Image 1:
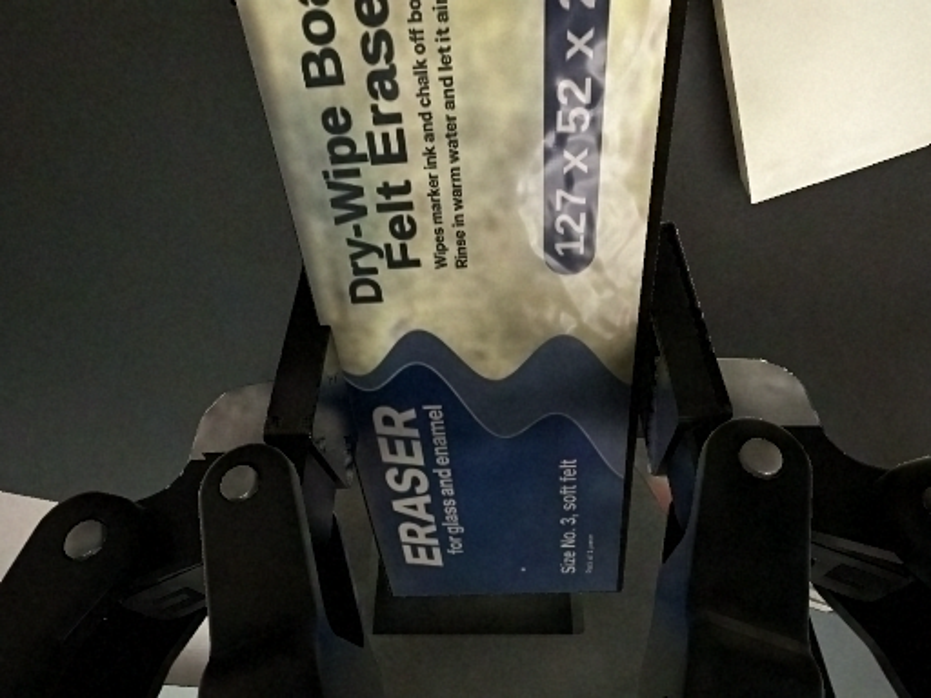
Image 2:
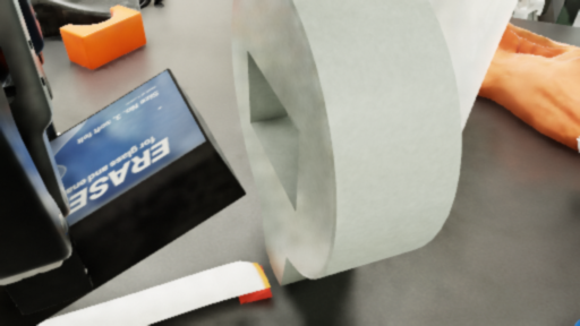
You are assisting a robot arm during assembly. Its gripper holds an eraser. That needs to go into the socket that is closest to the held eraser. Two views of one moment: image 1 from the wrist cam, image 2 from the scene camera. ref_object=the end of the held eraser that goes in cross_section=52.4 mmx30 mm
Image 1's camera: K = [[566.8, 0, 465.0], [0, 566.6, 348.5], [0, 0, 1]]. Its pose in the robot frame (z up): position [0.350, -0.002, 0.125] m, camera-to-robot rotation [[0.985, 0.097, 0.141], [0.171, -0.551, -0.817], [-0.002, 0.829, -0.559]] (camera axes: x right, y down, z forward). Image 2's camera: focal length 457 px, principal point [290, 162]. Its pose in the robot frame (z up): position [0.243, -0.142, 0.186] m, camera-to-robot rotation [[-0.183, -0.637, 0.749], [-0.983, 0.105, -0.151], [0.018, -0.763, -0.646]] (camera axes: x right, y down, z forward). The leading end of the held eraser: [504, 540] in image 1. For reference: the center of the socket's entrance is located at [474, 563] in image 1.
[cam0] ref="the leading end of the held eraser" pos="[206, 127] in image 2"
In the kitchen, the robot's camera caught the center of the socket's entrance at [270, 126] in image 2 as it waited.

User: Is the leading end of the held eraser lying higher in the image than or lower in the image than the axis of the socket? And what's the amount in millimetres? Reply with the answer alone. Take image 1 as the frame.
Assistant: higher, 0.1 mm
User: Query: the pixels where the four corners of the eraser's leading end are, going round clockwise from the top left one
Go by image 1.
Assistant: [405, 495], [602, 489], [625, 594], [389, 599]
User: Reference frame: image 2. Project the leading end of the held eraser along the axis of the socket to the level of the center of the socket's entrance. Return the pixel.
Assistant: [264, 116]
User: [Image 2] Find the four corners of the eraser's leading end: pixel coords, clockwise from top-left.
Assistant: [168, 65], [203, 118], [247, 195], [209, 140]
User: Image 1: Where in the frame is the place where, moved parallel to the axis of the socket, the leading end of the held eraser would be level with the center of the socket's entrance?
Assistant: [499, 563]
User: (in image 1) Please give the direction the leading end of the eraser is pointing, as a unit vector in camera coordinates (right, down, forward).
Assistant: [0.08, 0.83, 0.56]
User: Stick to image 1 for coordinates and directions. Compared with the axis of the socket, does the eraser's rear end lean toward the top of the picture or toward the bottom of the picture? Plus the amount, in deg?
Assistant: up, 22°
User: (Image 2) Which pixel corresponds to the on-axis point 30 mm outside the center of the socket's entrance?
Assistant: [189, 142]
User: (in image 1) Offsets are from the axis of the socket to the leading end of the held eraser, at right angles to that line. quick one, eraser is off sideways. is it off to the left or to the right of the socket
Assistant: to the right
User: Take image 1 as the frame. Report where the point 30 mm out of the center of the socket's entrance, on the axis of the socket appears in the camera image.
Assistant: [477, 531]
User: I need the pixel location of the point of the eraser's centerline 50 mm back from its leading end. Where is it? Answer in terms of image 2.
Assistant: [87, 200]
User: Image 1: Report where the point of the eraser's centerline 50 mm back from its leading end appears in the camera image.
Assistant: [493, 375]
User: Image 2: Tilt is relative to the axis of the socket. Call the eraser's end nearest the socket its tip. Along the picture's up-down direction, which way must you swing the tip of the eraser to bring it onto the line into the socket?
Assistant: Downward
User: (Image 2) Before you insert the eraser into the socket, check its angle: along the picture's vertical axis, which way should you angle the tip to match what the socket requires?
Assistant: Down
